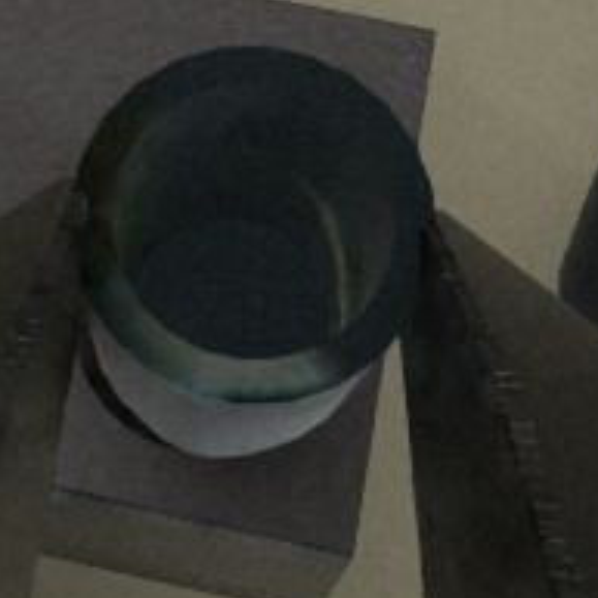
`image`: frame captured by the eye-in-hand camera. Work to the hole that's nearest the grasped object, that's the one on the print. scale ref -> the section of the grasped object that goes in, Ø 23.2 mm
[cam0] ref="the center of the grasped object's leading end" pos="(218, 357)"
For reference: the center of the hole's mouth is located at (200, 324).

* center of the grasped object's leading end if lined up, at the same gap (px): (201, 320)
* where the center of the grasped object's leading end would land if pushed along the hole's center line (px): (218, 361)
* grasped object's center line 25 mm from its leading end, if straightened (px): (230, 266)
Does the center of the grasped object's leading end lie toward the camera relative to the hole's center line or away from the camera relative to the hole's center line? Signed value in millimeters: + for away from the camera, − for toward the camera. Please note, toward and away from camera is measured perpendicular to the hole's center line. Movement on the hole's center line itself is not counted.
-3.5
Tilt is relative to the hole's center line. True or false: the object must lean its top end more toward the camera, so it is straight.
False
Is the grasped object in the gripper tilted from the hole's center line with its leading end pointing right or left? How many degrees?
left, 1°
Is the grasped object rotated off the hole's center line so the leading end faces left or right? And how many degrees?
left, 1°
